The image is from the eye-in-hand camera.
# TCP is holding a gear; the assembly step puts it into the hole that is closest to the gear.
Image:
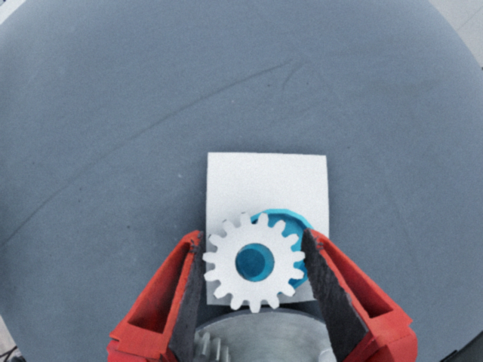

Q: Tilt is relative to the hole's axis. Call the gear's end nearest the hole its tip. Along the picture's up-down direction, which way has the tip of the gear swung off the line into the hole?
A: Downward
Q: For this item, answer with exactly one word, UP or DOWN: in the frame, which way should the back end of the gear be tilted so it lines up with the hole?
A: DOWN
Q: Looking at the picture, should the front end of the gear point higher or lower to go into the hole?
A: higher
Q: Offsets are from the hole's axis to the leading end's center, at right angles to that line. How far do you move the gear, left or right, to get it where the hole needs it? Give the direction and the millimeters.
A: 16 mm right
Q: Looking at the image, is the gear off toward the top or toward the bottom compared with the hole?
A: It's off toward the bottom of the image.
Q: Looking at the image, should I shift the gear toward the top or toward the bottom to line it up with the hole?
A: Shift it toward the top of the image.
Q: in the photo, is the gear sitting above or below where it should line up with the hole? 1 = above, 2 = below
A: 2
